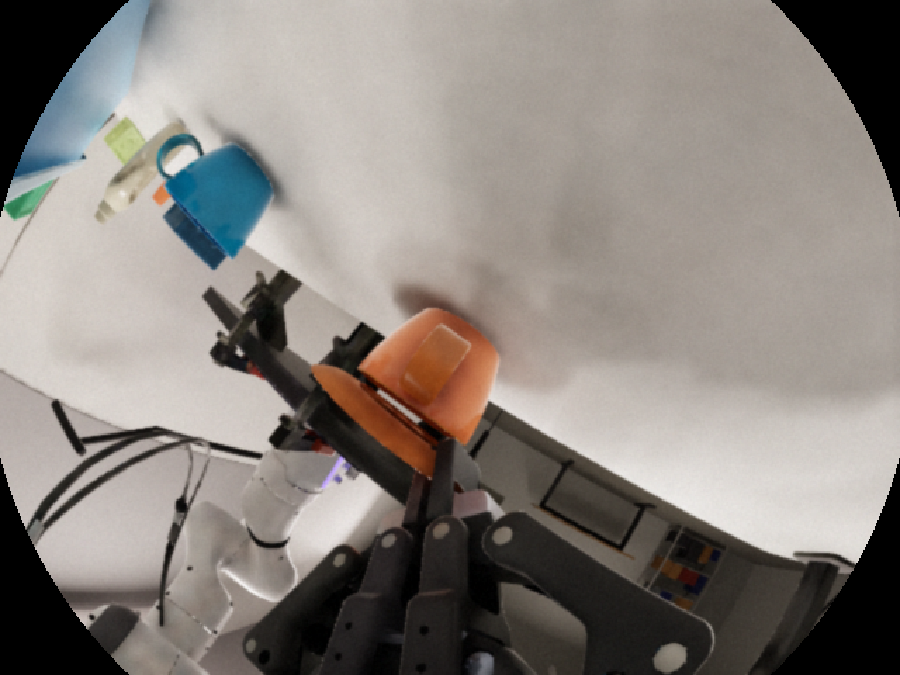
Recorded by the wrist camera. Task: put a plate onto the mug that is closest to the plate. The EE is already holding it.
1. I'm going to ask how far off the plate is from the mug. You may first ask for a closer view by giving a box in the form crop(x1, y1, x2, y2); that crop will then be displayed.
crop(290, 300, 470, 480)
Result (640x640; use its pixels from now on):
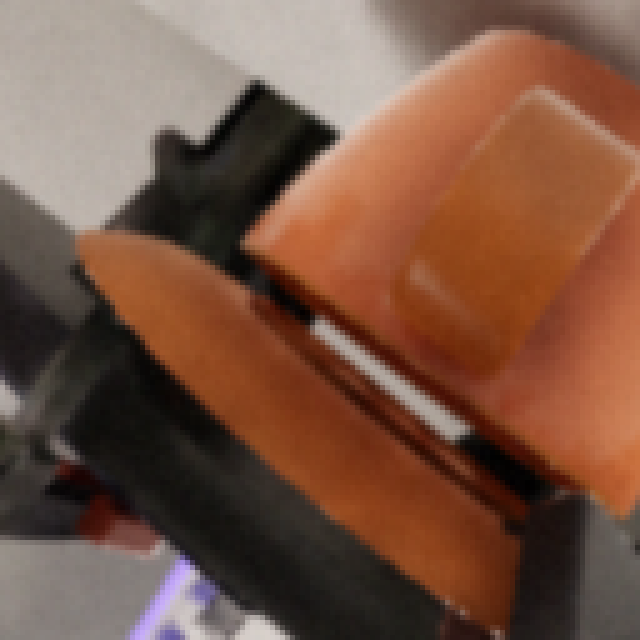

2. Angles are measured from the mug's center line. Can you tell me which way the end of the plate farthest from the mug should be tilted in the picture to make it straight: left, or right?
Right

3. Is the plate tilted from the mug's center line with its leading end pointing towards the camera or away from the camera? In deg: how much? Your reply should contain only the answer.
Towards, 3°

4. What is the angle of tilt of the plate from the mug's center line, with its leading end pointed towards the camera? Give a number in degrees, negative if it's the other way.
3

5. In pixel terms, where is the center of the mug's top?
[427, 388]

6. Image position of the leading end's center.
[408, 416]

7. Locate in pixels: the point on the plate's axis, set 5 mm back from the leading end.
[384, 445]

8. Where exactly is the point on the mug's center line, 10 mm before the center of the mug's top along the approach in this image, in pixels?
[381, 453]

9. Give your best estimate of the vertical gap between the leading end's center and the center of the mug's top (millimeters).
4.2 mm

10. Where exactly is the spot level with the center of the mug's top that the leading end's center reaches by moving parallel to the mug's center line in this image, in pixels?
[426, 391]

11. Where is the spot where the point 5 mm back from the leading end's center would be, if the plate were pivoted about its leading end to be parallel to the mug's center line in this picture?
[386, 446]

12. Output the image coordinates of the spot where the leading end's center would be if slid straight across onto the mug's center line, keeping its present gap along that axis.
[408, 416]
